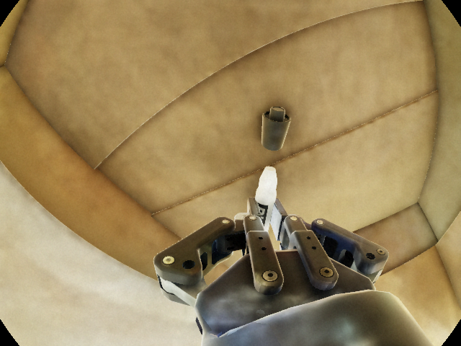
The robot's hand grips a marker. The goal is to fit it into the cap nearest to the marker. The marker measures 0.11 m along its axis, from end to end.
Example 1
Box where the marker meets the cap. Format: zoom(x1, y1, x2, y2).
zoom(200, 130, 320, 250)
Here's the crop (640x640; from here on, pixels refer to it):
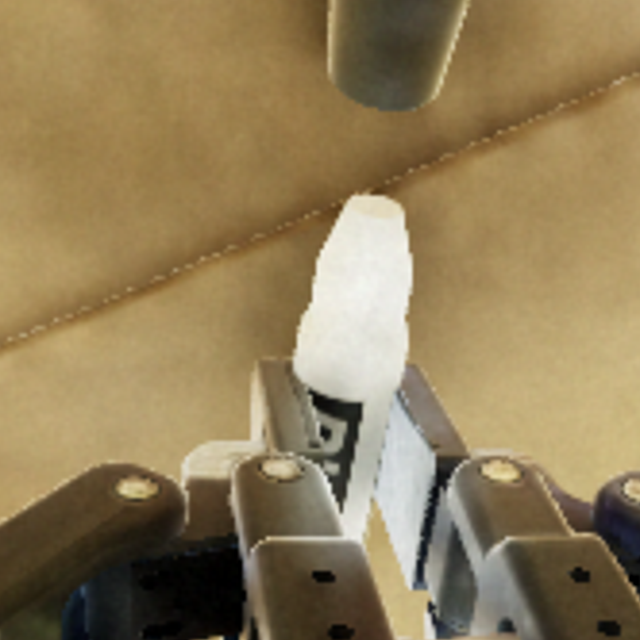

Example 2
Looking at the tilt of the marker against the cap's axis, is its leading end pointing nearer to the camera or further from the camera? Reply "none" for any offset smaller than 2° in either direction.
further

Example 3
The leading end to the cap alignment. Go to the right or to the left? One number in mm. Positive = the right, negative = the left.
-2.3

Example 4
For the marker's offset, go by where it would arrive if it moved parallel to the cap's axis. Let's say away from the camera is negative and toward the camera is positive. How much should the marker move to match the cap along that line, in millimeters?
-2.5 mm

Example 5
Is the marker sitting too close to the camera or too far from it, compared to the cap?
Too close

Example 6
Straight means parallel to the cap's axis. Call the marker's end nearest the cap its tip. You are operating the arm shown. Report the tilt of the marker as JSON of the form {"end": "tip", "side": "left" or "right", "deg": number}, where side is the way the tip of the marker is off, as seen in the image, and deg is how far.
{"end": "tip", "side": "left", "deg": 3}

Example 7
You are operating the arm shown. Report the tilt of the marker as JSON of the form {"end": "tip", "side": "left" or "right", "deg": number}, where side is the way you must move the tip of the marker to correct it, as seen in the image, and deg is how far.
{"end": "tip", "side": "right", "deg": 3}

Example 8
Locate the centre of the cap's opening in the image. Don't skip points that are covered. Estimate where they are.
(383, 78)

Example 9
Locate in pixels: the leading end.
(374, 206)

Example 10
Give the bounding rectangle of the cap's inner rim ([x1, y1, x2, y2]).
[329, 50, 436, 109]

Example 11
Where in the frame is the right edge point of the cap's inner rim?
(436, 89)

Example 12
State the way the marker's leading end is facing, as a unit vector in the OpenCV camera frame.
[0.05, -0.90, -0.44]

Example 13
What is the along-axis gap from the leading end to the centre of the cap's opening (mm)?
20.0 mm

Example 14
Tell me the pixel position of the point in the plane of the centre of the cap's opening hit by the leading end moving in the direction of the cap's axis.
(398, 91)

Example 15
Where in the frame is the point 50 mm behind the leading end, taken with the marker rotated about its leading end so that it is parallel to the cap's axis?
(325, 418)
